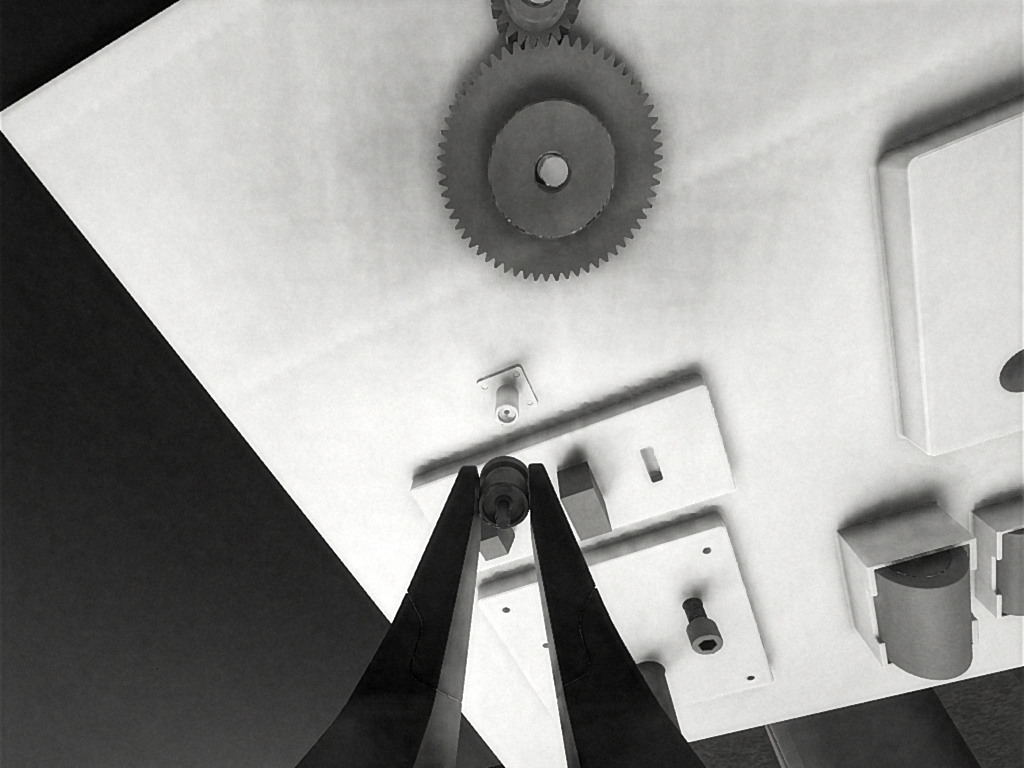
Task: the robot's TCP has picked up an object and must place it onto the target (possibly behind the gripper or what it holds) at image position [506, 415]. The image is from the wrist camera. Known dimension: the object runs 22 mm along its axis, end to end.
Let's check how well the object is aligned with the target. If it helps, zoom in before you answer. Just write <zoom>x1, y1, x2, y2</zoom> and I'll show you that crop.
<zoom>420, 350, 640, 570</zoom>
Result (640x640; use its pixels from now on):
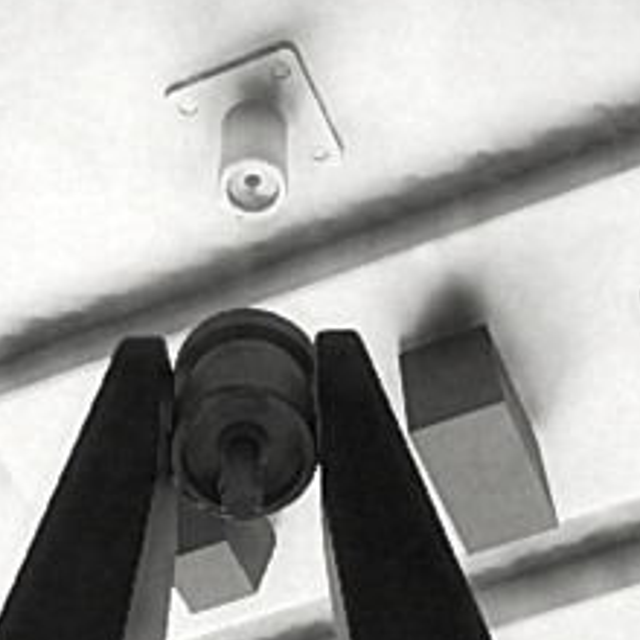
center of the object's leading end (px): [248, 374]
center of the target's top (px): [252, 190]
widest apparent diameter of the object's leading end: 150 px
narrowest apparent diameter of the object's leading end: 134 px
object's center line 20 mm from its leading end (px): [241, 486]
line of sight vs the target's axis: 30 deg
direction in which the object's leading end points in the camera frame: [0.02, -0.29, 0.96]
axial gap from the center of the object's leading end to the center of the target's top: 29.2 mm
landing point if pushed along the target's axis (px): [252, 219]
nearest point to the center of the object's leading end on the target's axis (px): [248, 340]
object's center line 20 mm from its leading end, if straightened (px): [244, 518]
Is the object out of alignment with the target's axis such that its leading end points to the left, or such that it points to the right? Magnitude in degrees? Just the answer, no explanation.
right, 1 deg
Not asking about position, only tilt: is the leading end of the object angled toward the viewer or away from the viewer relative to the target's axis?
away
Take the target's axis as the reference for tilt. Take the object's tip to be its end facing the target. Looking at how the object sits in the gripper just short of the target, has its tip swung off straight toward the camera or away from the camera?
Its tip has swung 9° away from the camera.
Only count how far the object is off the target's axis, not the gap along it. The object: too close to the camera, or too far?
Too far
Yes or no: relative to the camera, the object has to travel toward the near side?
Yes
